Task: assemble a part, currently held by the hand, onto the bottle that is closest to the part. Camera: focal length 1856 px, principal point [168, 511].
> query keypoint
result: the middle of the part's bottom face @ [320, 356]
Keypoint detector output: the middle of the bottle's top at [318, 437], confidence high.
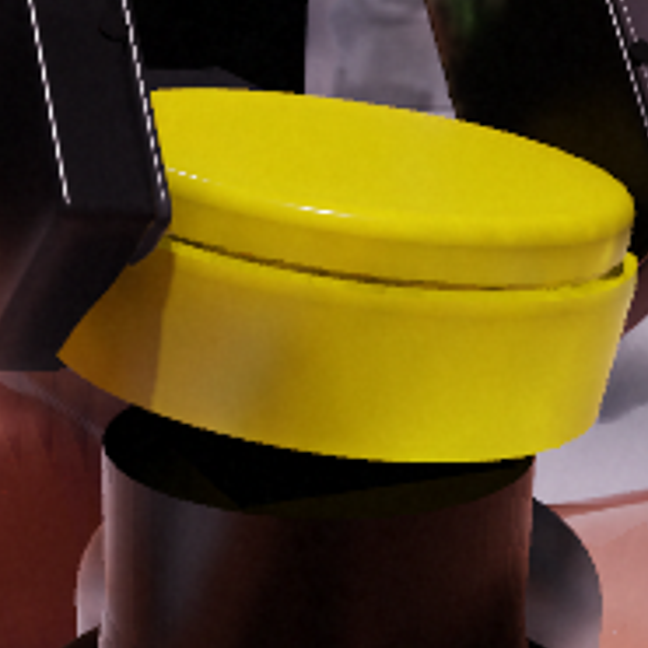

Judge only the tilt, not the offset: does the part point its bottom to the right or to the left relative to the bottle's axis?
left
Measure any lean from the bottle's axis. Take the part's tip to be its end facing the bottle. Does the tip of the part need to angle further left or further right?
Further right
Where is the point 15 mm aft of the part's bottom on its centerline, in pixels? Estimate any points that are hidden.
[355, 148]
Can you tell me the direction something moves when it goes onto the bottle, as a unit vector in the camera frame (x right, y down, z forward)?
[0.00, 0.93, 0.38]
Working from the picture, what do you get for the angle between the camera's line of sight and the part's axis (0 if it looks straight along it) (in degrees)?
72.7°
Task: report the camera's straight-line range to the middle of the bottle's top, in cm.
13.5 cm
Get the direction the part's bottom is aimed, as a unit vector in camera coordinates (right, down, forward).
[-0.13, 0.91, 0.39]
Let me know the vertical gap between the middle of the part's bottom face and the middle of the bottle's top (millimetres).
6.1 mm
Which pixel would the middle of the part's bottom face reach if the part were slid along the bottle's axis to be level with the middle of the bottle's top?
[318, 436]
